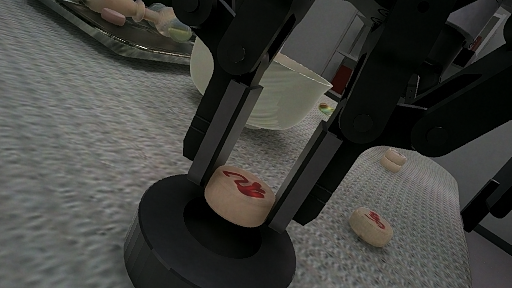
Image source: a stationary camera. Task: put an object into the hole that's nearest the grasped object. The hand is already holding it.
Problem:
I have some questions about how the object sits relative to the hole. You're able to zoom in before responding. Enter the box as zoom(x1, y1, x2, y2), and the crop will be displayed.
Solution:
zoom(170, 138, 320, 288)
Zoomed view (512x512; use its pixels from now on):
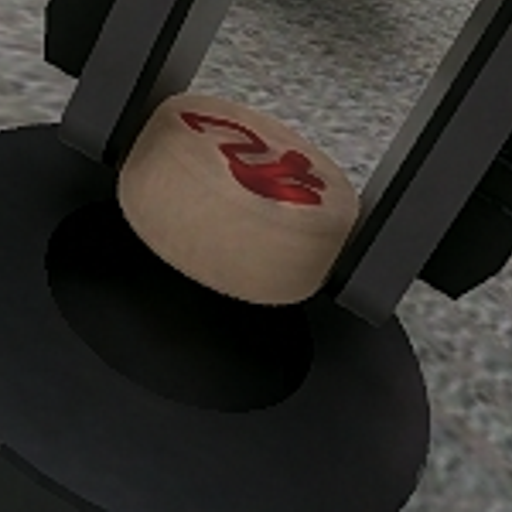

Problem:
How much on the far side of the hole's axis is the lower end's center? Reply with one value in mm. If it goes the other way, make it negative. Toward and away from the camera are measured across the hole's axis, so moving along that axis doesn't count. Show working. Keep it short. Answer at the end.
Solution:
Lower end at (217, 235), hole at (184, 294)
Gap along the axis ≈ 3.4 mm
Pushed straight in, it lands at (203, 259)
Its miss has a component of 40.2 px away from the camera
Scale that way ≈ 5.69 px/mm
Offset = 40.2 / 5.69 = 7.1 mm
=> 7.1

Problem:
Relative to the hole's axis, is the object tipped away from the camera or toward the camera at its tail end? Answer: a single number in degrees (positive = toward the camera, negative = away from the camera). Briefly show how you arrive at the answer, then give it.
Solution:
If it were straight, the object would be seen about 58° from end-on
It's seen about 64° from end-on
Its tail end leans 64 - 58 = 6° away from the camera, so its lower end points toward the camera
=> -6

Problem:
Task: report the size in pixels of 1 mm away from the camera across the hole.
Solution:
6.1
